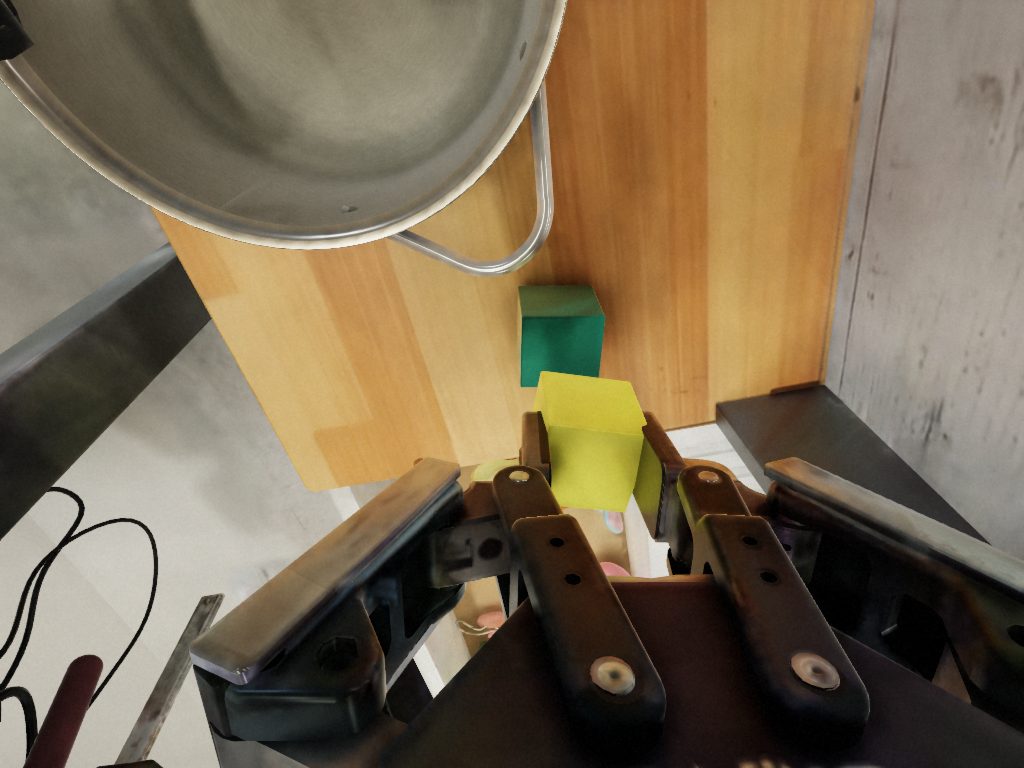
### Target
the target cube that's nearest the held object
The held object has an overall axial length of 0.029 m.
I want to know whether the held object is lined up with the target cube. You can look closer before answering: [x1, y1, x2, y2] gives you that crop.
[440, 250, 680, 490]
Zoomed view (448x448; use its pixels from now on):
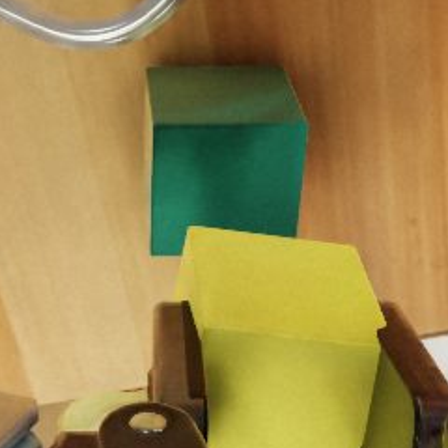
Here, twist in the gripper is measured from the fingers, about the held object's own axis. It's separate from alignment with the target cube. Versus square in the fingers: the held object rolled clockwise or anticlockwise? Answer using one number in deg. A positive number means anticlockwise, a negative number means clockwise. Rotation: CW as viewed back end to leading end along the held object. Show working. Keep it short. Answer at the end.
Across its leading end, its midline runs from (172, 294) to (333, 313)
Square in the fingers, that would run from (171, 304) to (336, 303)
So it's rolled about 8° clockwise
=> -8
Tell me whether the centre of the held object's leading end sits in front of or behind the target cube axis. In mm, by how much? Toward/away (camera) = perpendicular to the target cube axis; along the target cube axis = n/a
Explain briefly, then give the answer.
Leading end at (254, 303), target cube at (227, 193)
Gap along the axis ≈ 26.7 mm
Pushed straight on, it lands at (235, 225)
Its miss has a component of 33.2 px away from the viewer
Scale that way ≈ 4.39 px/mm
Offset = 33.2 / 4.39 = 7.6 mm
=> 7.6 mm behind
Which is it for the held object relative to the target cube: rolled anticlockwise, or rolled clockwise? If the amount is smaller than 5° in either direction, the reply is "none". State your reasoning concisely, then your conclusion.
Across its leading end, its midline runs from (172, 294) to (333, 313)
Matched to the target cube, that would run from (171, 304) to (336, 303)
So it's rolled about 9° clockwise
=> Clockwise
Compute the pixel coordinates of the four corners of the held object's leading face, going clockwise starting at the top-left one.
(188, 223), (355, 244), (313, 376), (158, 359)
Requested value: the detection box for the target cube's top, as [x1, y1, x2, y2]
[149, 123, 310, 258]
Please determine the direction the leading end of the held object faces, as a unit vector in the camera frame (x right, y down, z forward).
[-0.03, -0.53, 0.85]
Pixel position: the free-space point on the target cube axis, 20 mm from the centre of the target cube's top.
(240, 248)
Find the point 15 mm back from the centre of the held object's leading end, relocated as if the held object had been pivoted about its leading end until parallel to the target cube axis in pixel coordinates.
(266, 357)
